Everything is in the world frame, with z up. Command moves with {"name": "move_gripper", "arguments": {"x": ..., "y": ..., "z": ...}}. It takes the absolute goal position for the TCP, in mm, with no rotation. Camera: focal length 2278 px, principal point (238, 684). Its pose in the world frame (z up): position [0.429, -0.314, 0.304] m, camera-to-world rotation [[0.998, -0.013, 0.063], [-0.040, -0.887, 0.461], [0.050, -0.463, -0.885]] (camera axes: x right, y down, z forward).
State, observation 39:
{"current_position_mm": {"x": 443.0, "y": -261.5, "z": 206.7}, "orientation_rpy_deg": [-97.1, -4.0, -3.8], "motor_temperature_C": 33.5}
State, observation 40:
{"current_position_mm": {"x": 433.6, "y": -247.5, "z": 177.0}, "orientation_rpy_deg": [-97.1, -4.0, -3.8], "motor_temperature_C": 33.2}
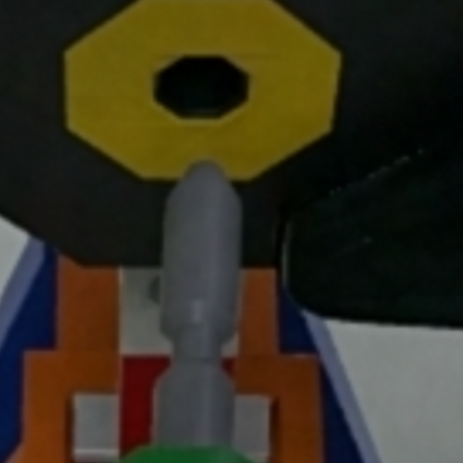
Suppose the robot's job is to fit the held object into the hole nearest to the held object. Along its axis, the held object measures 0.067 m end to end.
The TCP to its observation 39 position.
{"name": "move_gripper", "arguments": {"x": 443.0, "y": -261.5, "z": 206.7}}

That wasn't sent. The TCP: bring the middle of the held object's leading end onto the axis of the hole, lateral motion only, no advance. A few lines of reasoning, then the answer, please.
Now at {"x": 433.6, "y": -247.5, "z": 177.0}
Move by {"x": 0.0, "y": 0.0, "z": -0.5}
x: 433.6 + 0.0 = 433.6
y: -247.5 + 0.0 = -247.5
z: 177.0 - 0.5 = 176.5
Answer: {"name": "move_gripper", "arguments": {"x": 433.6, "y": -247.5, "z": 176.5}}
